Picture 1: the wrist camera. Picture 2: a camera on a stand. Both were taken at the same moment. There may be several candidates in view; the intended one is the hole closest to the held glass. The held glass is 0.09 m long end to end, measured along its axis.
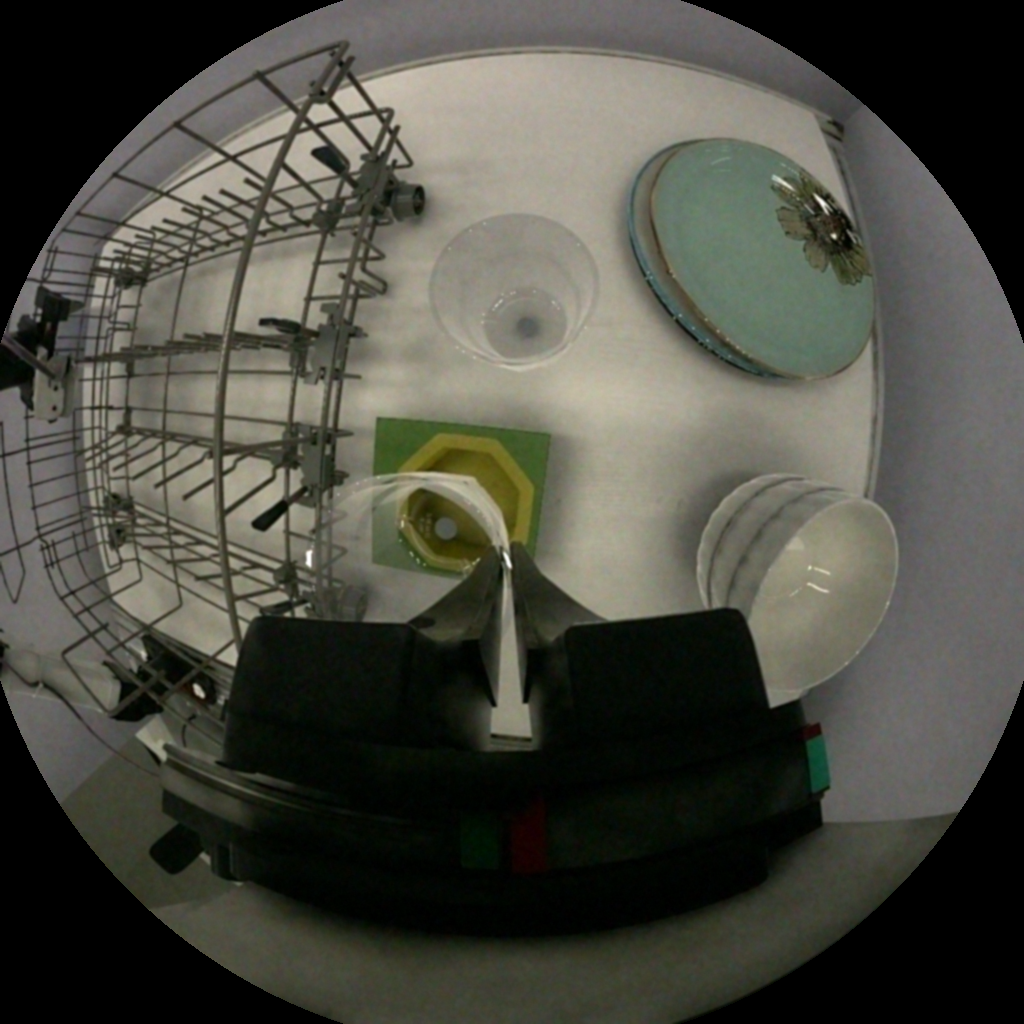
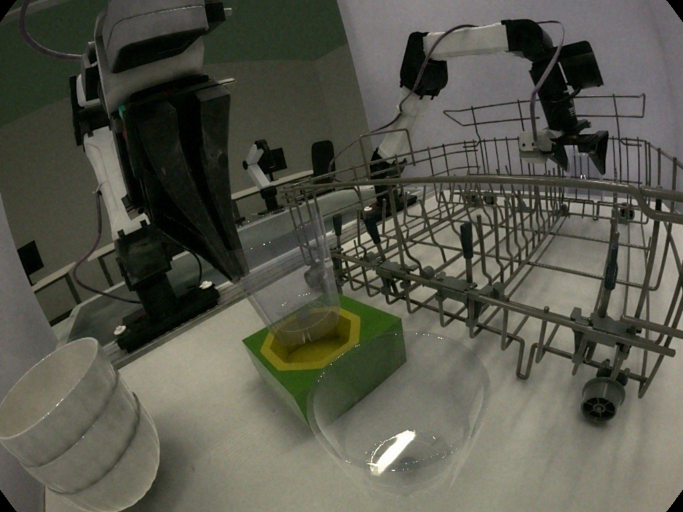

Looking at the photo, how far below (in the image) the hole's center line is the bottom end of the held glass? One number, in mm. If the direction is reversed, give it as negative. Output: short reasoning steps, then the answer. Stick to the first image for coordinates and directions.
Leading end at [448, 525], hole at [460, 506]
Gap along the axis ≈ 9.1 mm
Pushed straight in, it lands at [452, 521]
Its miss has a component of 15.9 px toward the bottom of the picture
Scale that way ≈ 1.59 px/mm
Offset = 15.9 / 1.59 = 10.0 mm
Final answer: 10.0

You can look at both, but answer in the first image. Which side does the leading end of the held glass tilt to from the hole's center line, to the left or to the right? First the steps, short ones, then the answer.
Leading end at [448, 525]
50 mm back along its center line: [427, 553]
If it were straight, that would be at [418, 554]
The difference has a component of 8.9 px to the right
At about 2.0 px/mm, that's 8.9 / 2.0 = 4.4 mm
Its tail end leans asin(4.4 / 50) = 5° that way, so its leading end points to the left
Final answer: left

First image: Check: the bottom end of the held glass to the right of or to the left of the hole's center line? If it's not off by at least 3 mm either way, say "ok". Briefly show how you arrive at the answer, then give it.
Leading end at [448, 525], hole at [460, 506]
Gap along the axis ≈ 9.1 mm
Pushed straight in, it lands at [452, 521]
Its miss has a component of 9.3 px to the left
Scale that way ≈ 1.58 px/mm
Offset = 9.3 / 1.58 = 5.9 mm
Final answer: left
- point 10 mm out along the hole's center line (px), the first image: [456, 509]
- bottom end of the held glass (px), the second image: [305, 319]
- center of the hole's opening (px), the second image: [310, 334]
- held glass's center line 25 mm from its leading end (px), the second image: [295, 296]
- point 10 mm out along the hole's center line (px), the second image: [307, 325]
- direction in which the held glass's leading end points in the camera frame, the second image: [0.26, 0.87, 0.42]
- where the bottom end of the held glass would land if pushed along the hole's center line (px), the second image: [308, 327]
